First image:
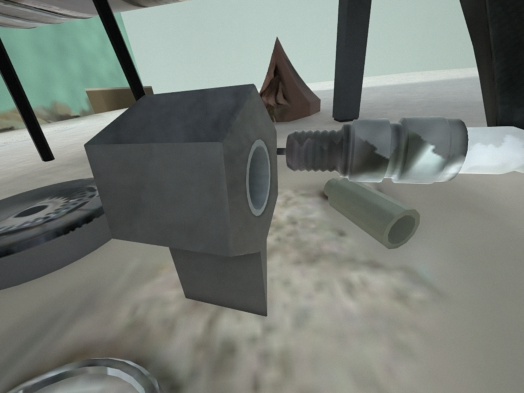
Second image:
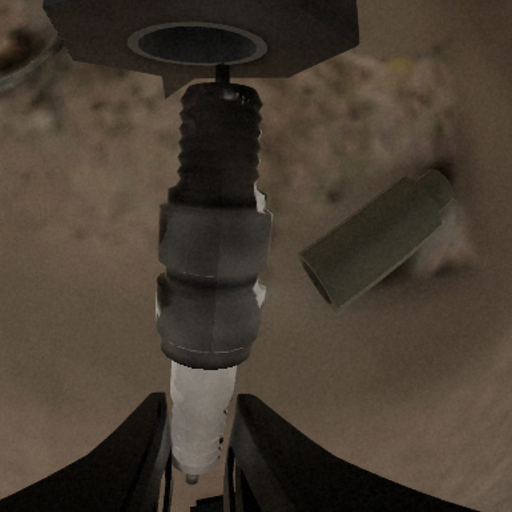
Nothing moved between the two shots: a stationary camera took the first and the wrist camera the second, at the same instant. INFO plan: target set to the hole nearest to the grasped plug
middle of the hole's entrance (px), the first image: (260, 178)
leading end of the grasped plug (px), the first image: (275, 151)
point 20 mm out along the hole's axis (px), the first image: (319, 180)
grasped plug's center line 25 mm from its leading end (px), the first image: (355, 151)
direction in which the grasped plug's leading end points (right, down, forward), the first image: [-0.95, -0.06, 0.30]
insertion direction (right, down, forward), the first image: [-0.95, -0.06, 0.30]
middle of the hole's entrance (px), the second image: (197, 47)
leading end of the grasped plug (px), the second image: (222, 62)
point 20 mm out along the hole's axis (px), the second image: (192, 153)
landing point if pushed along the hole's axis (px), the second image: (223, 34)
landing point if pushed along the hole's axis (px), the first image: (261, 151)
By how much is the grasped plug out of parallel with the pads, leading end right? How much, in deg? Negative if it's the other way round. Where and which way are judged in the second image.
1.1
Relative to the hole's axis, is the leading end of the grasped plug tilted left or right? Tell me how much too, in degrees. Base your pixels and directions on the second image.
0.0°
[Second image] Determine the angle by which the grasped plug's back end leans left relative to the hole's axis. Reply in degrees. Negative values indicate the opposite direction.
0.0
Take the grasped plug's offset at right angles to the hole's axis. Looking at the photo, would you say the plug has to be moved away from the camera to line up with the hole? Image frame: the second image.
Yes
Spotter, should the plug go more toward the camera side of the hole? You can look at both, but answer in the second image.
No
